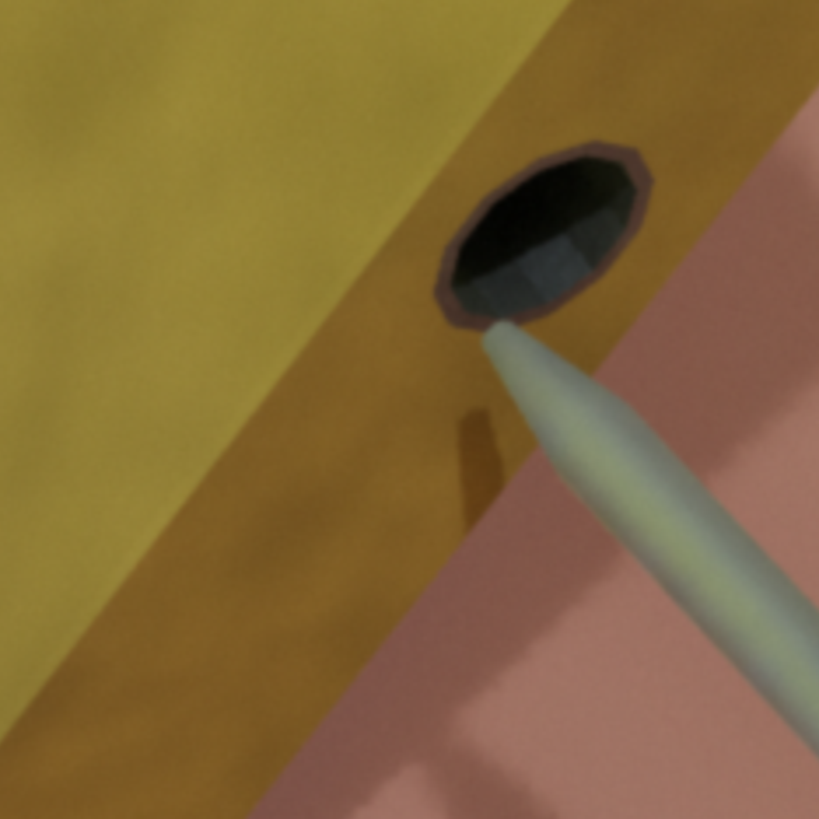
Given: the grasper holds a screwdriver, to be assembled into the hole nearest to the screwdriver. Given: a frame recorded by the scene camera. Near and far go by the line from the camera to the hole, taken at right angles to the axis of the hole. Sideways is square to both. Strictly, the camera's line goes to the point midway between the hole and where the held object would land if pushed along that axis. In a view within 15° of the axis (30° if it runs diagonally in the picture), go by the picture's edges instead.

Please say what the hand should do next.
Tilt the screwdriver's tail end 4° left, pivoting on its leading end. Move the screwdriver 4.1 mm right and 2.0 mm to the far side. Then guide it straight in.

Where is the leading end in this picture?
(496, 335)

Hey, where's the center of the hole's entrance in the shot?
(543, 237)

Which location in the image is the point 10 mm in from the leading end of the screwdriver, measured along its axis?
(636, 486)

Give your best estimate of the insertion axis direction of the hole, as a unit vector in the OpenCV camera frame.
[-0.52, -0.65, 0.56]

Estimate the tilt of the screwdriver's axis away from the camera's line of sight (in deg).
58

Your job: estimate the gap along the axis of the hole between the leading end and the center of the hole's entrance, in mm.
3.6

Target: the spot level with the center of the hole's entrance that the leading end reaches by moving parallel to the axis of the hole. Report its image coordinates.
(452, 278)
